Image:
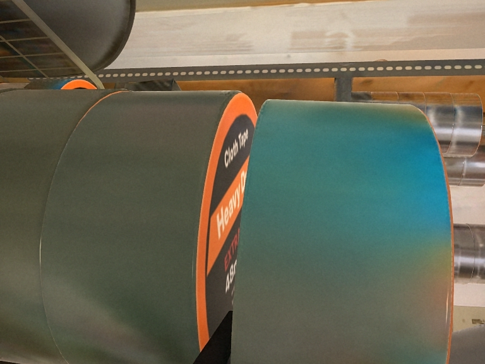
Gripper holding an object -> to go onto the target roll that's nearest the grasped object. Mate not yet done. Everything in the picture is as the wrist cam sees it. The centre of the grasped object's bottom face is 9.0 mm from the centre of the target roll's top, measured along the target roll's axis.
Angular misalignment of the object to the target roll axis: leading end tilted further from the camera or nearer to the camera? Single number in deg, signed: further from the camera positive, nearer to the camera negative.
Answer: -5

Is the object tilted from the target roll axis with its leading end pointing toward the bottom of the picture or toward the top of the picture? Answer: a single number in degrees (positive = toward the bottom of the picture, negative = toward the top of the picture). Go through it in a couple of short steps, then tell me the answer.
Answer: Leading end at (257, 261)
50 mm back along its center line: (387, 273)
If it were straight, that would be at (389, 272)
The difference has a component of 1.9 px toward the bottom of the picture
At about 2.71 px/mm, that's 1.9 / 2.71 = 0.7 mm
Its rear end leans asin(0.7 / 50) = 1° that way, so its leading end points toward the top of the picture
Answer: -1

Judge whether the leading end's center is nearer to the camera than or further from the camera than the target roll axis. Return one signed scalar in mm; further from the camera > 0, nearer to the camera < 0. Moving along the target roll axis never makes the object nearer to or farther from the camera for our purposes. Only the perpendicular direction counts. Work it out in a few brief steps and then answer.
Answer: Leading end at (257, 261), target roll at (243, 238)
Gap along the axis ≈ 9.0 mm
Pushed straight on, it lands at (235, 259)
Its miss has a component of 6.3 px nearer to the camera
Scale that way ≈ 0.51 px/mm
Offset = 6.3 / 0.51 = 12.4 mm
Answer: -12.4
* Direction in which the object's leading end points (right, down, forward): [-0.99, -0.07, 0.13]
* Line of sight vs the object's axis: 85 degrees
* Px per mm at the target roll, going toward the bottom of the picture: 2.3
